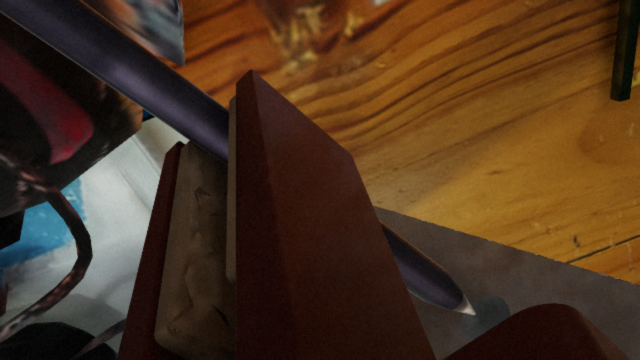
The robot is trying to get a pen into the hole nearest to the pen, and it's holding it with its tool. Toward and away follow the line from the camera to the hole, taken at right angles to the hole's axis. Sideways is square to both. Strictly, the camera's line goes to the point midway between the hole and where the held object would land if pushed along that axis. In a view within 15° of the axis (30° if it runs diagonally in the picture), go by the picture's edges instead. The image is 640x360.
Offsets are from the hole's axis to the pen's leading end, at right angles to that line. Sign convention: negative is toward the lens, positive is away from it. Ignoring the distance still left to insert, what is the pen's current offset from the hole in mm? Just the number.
1.8

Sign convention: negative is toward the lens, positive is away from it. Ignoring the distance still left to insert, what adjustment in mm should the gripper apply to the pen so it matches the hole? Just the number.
-1.8

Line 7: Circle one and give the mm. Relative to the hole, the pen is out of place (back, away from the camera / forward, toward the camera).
Back, away from the camera, 1.8 mm

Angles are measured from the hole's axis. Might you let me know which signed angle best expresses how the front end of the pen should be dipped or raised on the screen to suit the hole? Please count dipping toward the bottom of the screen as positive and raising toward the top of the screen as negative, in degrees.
+2°

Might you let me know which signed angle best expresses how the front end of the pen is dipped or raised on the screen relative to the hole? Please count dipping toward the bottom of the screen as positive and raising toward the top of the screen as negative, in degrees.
-2°

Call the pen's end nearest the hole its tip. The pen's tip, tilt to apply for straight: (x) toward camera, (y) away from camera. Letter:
x

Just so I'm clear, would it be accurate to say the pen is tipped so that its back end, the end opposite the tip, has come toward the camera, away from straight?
Yes
